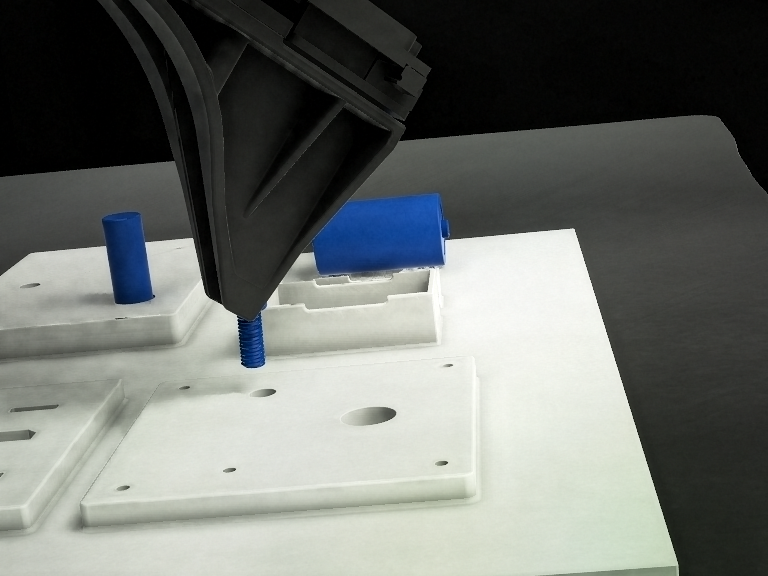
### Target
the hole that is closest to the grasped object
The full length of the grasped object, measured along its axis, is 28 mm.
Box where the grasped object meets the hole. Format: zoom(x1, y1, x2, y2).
zoom(180, 280, 310, 410)
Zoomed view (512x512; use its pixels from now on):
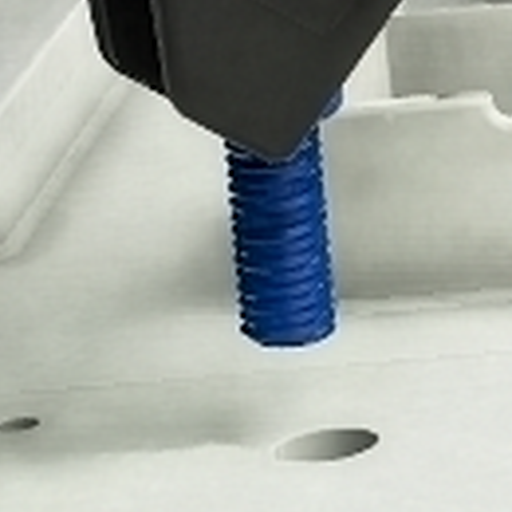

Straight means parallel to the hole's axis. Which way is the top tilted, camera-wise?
Toward the camera.

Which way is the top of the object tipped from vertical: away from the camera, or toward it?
toward

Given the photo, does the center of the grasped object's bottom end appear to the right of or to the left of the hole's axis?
left

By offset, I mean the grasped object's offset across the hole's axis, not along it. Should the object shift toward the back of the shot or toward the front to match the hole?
Toward the front

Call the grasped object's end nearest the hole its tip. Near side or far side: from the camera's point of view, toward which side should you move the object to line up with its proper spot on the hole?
Near side
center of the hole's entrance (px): [324, 444]
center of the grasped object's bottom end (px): [288, 330]
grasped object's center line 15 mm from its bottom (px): [274, 166]
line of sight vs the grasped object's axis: 67 degrees

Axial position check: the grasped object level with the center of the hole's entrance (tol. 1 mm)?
no
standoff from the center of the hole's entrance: 8.8 mm
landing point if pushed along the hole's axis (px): [302, 429]
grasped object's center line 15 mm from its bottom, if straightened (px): [265, 161]
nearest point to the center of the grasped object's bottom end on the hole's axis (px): [311, 344]
